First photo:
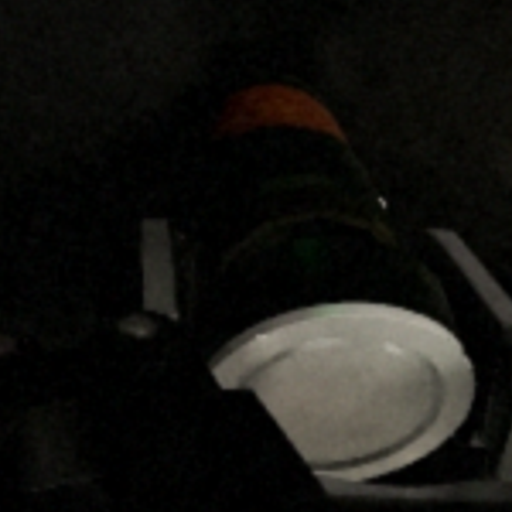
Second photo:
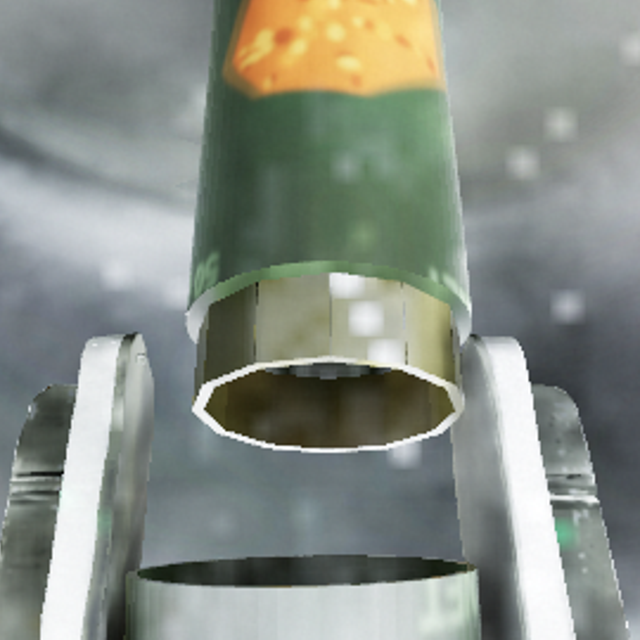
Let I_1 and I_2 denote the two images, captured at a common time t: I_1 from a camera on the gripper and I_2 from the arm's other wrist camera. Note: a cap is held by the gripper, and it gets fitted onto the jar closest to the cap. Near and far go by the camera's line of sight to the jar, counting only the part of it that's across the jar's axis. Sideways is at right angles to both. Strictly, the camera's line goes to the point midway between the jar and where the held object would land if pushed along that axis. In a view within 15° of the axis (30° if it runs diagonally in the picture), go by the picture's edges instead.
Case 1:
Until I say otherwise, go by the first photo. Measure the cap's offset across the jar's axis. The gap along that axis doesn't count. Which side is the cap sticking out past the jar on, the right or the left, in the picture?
left

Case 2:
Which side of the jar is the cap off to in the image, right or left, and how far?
Left, 1 mm

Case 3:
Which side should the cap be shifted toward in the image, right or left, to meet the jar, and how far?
Right, 1 mm

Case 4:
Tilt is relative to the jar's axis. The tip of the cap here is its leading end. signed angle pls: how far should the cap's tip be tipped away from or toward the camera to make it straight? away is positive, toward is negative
+15°

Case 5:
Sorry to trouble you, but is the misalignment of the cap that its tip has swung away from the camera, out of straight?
No

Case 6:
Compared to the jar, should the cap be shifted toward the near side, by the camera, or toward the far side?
Toward the far side, 7 mm.

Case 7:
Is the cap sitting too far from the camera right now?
No
